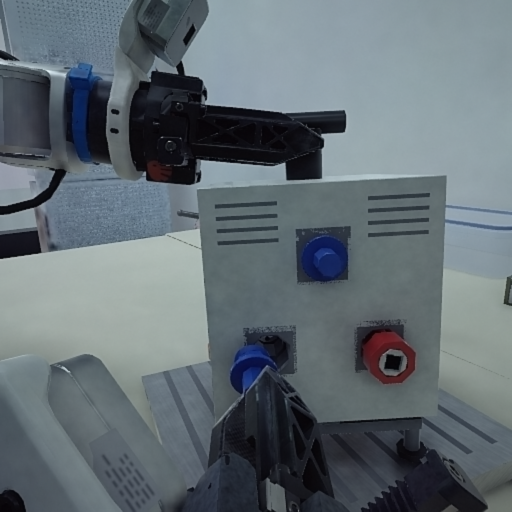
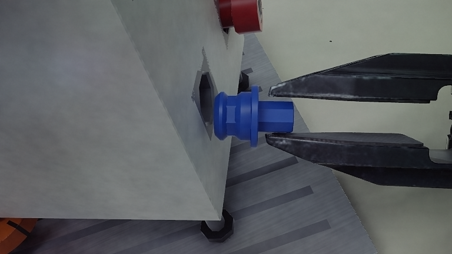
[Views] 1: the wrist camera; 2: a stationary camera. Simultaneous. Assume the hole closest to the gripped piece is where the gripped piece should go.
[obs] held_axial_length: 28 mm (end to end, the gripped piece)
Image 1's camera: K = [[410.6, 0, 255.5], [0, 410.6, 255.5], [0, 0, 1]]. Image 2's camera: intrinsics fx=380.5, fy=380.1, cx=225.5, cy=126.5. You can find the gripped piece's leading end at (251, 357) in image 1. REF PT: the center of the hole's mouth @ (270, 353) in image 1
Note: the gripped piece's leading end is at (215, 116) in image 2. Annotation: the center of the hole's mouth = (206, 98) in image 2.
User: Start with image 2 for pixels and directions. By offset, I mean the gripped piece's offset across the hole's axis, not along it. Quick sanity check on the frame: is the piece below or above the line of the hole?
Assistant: Below
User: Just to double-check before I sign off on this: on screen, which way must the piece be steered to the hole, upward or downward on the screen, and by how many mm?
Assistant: Upward, 6.9 mm
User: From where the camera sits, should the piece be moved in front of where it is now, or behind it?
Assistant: behind
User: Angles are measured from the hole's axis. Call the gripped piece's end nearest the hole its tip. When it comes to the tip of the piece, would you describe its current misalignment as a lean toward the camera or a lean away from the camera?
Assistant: Toward
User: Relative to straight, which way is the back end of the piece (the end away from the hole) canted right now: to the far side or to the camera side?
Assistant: Far side
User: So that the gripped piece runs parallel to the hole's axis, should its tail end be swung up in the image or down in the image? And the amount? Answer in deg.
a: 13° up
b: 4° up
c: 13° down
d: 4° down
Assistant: b
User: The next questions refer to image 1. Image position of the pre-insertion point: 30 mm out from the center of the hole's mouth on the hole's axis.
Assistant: (274, 382)
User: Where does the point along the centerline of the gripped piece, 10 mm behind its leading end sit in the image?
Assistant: (253, 369)
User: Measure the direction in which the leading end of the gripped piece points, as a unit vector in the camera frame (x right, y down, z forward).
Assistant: [-0.08, -0.36, 0.93]
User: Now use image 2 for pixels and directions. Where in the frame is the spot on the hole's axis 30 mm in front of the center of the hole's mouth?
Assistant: (284, 93)
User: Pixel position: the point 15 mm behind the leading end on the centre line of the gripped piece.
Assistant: (256, 116)
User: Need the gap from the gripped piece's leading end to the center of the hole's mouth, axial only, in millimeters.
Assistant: 4.9 mm
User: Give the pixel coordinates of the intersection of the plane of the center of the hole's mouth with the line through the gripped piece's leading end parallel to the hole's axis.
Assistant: (202, 116)
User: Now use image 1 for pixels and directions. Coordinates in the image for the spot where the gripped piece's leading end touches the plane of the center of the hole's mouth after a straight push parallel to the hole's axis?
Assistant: (251, 353)
